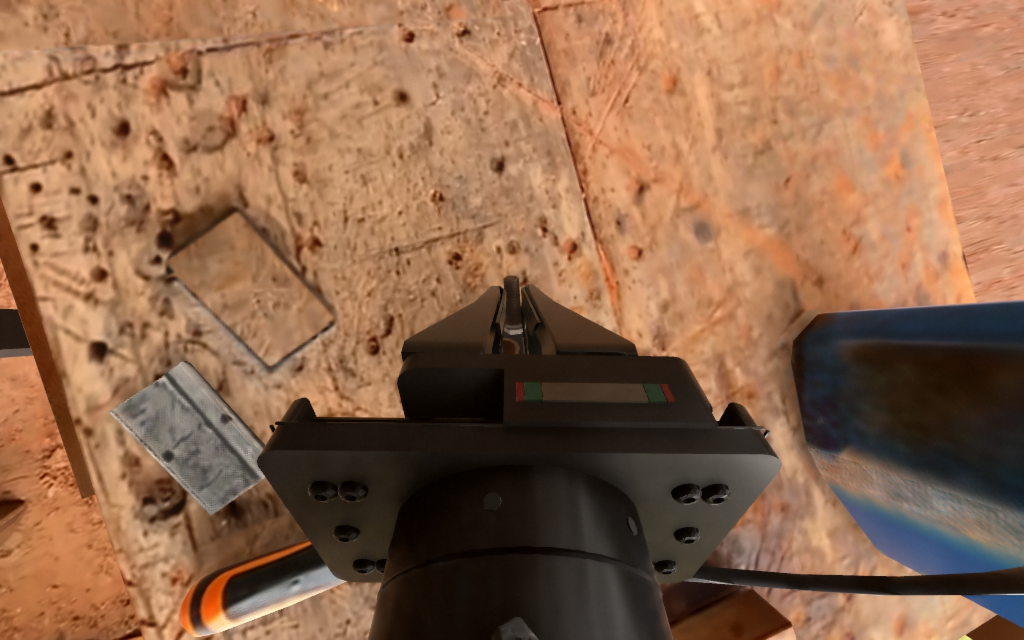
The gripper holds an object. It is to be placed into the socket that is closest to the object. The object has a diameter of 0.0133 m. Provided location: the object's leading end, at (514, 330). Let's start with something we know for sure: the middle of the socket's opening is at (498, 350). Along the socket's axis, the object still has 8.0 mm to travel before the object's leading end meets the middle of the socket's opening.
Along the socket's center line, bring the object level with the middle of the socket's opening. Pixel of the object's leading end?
(516, 343)
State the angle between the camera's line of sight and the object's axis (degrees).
62
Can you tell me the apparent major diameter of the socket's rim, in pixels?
34
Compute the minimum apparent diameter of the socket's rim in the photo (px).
21
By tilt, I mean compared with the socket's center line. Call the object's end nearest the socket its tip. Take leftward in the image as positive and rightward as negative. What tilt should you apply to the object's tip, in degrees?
-4°
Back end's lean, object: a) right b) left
a
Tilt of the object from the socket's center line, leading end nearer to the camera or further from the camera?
nearer
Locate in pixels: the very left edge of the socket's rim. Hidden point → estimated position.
(481, 353)
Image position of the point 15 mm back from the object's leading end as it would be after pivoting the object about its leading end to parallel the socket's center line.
(510, 303)
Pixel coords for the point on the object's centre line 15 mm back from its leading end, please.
(512, 301)
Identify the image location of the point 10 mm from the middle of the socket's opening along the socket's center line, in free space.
(495, 333)
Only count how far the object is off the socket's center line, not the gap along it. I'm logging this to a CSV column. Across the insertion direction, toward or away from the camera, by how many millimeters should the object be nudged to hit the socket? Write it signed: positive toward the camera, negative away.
3
